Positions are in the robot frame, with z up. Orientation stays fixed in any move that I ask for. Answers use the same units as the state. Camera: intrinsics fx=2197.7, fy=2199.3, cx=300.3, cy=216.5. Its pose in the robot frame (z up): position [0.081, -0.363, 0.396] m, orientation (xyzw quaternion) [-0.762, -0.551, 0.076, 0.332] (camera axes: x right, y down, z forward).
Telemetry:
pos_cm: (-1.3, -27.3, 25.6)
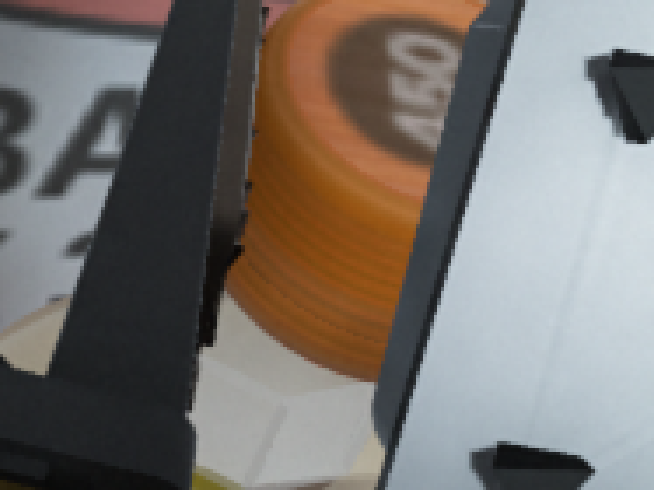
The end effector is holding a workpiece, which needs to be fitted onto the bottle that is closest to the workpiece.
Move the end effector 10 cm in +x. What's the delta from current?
(10.0, 0.0, 0.0)
